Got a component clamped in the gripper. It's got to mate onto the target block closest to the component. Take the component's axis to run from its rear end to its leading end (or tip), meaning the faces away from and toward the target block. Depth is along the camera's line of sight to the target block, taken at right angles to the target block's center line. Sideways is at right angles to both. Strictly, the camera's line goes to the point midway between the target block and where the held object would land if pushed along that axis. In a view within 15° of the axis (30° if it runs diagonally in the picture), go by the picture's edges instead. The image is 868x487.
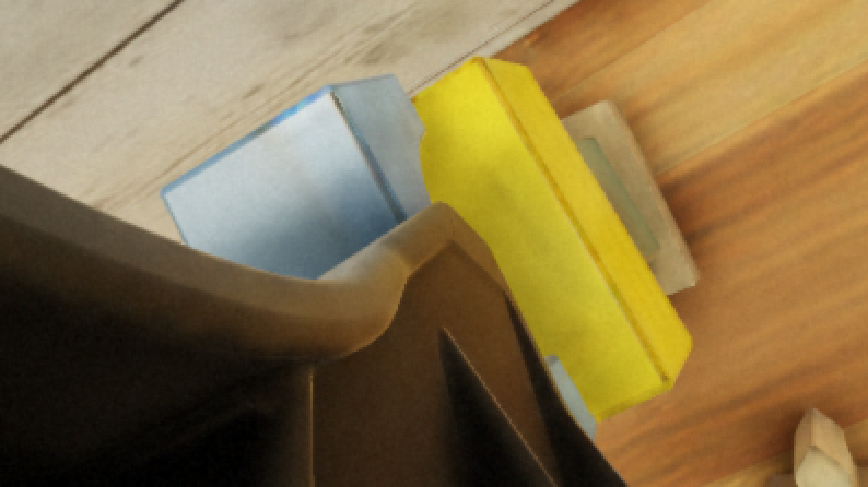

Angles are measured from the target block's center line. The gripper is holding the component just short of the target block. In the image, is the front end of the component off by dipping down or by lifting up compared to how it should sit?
up
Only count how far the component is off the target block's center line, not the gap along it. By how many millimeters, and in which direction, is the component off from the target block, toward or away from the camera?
10 mm away from the camera
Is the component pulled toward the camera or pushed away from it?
pushed
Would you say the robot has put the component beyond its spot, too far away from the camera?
Yes
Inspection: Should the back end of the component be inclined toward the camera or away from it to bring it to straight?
The back end should be inclined 5° away from the camera.
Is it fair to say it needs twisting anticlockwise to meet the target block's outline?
Yes
